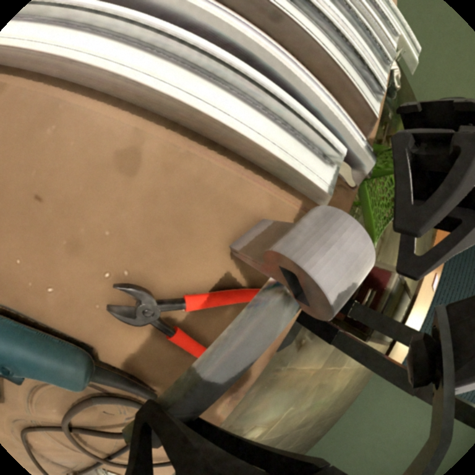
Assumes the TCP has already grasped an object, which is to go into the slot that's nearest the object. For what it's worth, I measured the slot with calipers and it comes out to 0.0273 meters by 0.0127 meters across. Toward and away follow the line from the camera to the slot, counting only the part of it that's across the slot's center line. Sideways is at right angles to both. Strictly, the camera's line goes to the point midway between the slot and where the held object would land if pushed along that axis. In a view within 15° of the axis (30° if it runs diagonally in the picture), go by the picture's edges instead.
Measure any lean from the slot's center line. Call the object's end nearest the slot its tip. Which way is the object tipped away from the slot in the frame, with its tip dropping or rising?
rising
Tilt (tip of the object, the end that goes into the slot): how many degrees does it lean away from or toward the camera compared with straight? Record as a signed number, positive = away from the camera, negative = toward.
-5°
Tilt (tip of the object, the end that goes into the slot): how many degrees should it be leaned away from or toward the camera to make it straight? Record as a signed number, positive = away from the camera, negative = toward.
5°
